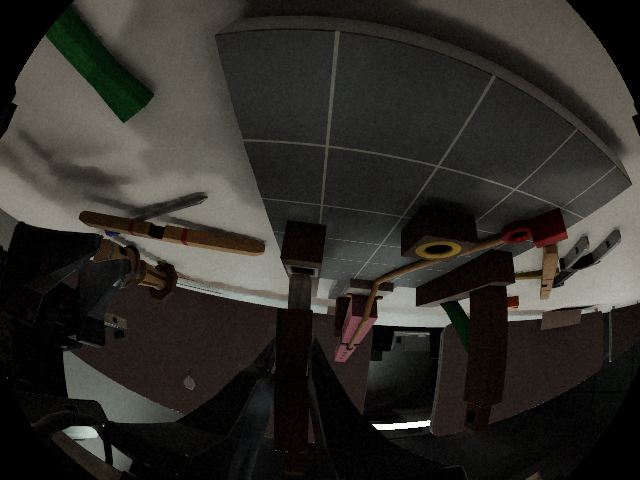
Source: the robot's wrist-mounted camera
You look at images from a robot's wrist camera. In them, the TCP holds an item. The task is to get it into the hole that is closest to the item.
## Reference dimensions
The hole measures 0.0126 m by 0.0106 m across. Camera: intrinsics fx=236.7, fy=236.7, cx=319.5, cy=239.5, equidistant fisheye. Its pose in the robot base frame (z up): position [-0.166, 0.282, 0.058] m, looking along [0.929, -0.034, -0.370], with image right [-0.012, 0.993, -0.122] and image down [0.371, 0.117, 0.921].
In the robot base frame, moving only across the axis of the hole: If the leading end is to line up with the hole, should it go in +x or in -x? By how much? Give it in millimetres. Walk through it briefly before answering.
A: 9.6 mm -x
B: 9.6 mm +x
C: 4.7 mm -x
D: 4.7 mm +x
Move right ≈ 0.1 mm, along [0.10, 1.00, 0.00]
Move away from the camera ≈ 4.7 mm, along [1.00, -0.10, 0.00]
x: 0.1 × 0.1 + 4.7 × 1.0 = 4.7 mm
=> D
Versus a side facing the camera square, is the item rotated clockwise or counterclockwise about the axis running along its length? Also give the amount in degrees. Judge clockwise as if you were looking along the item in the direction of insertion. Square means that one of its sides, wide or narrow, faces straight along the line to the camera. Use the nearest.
Counterclockwise, 3 deg
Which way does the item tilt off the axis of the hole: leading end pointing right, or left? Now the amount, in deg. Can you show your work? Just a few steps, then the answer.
Leading end at (301, 275)
50 mm back along its center line: (296, 381)
If it were straight, that would be at (286, 381)
The difference has a component of 10.2 px right
At about 2.23 px/mm, that's 10.2 / 2.23 = 4.6 mm
Its back end leans asin(4.6 / 50) = 5° that way, so its leading end points left
=> Left, 5 deg
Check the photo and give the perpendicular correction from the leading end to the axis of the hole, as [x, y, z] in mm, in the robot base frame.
[4.6, -0.3, 0.0]
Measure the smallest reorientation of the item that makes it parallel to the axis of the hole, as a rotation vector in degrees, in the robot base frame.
[5, -3, 0]
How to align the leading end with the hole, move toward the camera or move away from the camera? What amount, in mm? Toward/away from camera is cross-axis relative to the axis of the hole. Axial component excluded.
Away, 4.7 mm
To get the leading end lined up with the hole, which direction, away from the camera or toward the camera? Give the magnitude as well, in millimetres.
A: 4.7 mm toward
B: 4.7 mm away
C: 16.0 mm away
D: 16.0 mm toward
B
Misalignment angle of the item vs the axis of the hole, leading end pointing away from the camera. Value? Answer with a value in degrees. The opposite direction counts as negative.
-3
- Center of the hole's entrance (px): (302, 271)
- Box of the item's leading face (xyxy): [291, 273, 310, 277]
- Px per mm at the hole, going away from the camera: 0.5
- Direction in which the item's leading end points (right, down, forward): [0.04, -0.95, 0.32]
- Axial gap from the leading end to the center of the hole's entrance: 3.3 mm
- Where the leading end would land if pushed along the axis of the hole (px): (302, 269)
